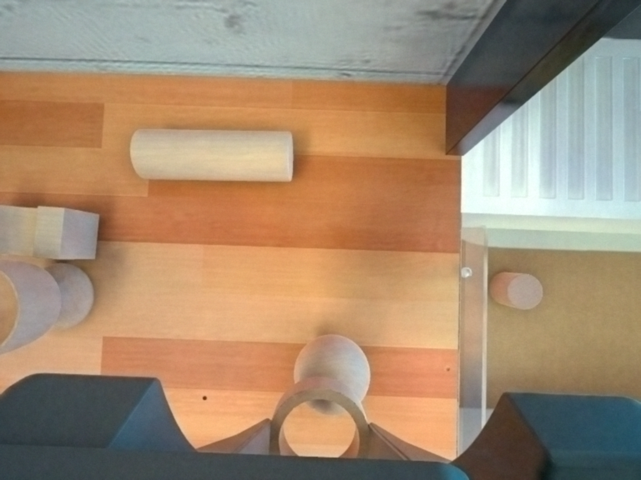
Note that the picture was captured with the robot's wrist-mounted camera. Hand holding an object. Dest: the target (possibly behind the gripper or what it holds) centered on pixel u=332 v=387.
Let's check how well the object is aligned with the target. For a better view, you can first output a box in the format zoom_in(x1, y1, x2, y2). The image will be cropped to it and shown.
zoom_in(200, 310, 370, 480)
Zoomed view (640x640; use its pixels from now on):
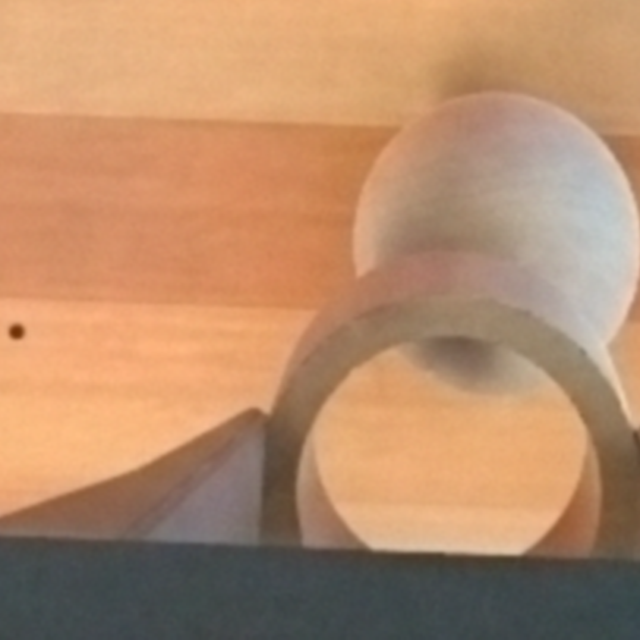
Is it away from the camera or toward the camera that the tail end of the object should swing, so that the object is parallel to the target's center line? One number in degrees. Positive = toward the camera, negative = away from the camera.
-3
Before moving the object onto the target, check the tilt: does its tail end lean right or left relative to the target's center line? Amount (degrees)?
0°
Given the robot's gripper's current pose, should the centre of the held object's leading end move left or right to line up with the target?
Right
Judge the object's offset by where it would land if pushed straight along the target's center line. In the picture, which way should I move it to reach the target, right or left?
right
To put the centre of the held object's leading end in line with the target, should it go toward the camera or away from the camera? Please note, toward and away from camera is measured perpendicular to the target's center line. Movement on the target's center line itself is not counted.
Toward
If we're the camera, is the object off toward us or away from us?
away from us
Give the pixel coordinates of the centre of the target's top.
(501, 291)
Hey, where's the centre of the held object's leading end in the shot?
(449, 430)
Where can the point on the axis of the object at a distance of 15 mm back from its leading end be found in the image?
(448, 491)
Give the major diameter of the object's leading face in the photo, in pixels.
365 px
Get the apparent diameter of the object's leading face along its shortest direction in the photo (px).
349 px
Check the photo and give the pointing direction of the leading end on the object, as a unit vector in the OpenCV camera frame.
[0.00, 0.09, 1.00]
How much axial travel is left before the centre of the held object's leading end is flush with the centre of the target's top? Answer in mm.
14 mm
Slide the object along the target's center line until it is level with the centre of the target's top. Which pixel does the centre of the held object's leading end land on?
(450, 378)
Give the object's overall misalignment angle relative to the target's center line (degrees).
3°
